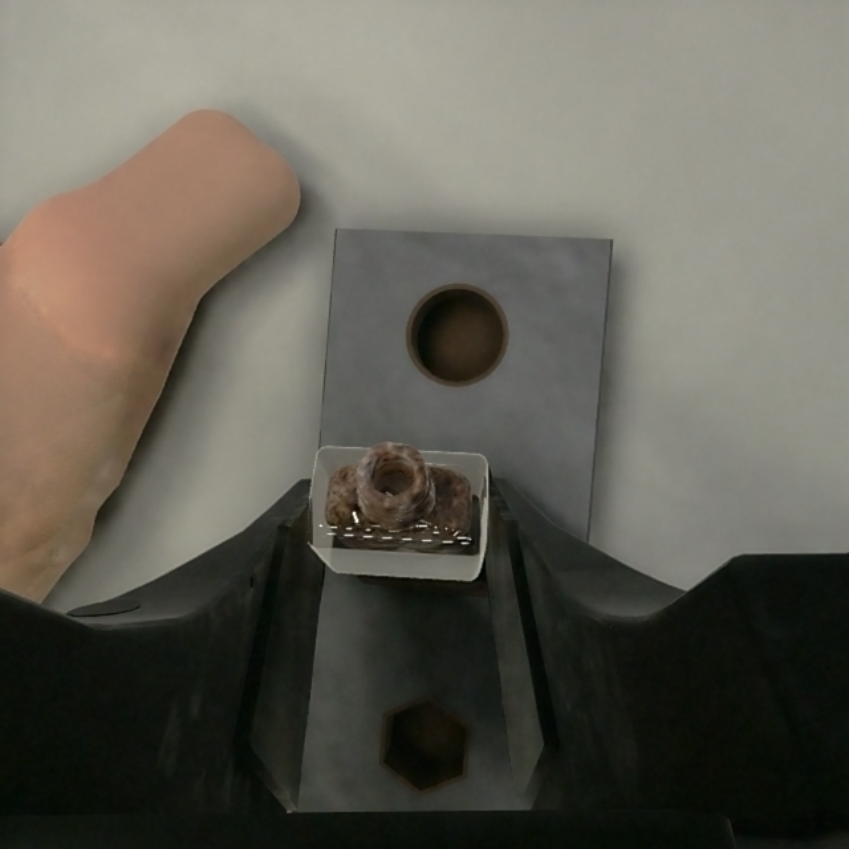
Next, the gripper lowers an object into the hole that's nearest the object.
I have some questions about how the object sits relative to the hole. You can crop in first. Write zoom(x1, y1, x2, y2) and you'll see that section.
zoom(180, 390, 600, 810)
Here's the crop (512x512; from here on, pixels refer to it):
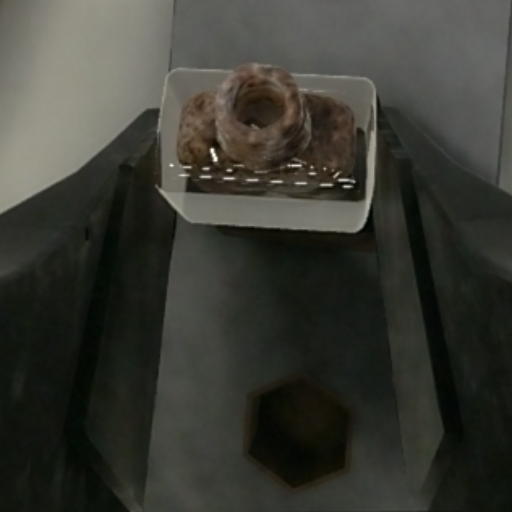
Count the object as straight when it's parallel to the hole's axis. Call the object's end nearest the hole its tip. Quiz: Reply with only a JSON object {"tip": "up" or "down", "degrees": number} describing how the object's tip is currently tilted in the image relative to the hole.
{"tip": "down", "degrees": 23}
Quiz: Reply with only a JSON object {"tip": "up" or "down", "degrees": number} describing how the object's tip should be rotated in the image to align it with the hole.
{"tip": "up", "degrees": 23}
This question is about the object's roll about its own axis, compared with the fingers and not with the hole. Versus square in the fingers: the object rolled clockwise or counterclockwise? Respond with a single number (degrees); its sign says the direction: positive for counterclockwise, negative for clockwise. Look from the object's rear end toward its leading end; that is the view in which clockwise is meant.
-5
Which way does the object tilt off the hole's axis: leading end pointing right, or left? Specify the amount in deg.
6° left
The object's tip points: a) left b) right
a
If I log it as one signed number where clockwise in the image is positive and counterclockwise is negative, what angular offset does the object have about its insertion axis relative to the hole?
-3°
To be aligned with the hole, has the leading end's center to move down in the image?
yes
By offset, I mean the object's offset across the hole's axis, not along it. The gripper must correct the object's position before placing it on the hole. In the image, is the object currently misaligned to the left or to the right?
To the left
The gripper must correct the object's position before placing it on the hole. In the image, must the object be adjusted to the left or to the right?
To the right
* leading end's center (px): (276, 176)
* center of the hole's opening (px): (317, 183)
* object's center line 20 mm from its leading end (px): (270, 149)
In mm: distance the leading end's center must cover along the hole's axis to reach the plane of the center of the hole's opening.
Can't tell exactly when looking along the axis: roughly 0 to 17 mm. A side view would settle it.
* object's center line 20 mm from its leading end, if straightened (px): (256, 195)
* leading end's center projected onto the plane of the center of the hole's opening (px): (283, 169)
